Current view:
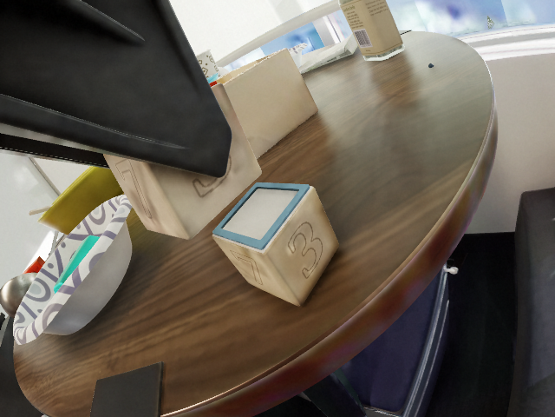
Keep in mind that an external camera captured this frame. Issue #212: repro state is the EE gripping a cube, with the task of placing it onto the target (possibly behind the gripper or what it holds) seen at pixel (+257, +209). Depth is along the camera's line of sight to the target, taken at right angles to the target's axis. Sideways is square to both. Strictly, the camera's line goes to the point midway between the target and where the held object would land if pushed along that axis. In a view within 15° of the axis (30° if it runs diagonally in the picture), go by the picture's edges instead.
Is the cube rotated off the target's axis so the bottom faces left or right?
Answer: left
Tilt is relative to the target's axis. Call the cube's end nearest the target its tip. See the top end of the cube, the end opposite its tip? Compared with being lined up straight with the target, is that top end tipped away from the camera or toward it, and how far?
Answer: Away from the camera, 3.3 degrees.
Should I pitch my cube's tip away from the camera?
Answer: Yes.
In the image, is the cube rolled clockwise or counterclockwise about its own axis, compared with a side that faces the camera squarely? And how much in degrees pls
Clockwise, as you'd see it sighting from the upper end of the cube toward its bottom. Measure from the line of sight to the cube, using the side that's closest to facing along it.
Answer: counterclockwise, 26.2°
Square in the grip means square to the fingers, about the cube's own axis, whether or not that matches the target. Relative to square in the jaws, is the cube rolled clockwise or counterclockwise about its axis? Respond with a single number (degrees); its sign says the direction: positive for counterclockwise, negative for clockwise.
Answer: 5.4
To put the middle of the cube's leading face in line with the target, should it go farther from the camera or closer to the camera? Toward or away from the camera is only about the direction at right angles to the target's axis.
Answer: farther
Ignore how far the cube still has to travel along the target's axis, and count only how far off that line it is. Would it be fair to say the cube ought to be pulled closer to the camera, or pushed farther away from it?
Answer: pushed
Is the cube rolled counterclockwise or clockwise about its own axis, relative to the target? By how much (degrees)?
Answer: counterclockwise, 5.4°
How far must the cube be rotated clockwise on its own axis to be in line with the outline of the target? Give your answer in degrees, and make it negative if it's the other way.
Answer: 5.4
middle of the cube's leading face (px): (201, 203)
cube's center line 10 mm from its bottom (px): (184, 175)
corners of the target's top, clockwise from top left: (256, 182), (312, 183), (260, 248), (209, 233)
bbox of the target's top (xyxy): [209, 182, 312, 248]
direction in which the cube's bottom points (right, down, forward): [0.40, 0.80, 0.45]
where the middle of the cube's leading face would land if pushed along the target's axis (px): (228, 236)
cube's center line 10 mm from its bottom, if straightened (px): (181, 178)
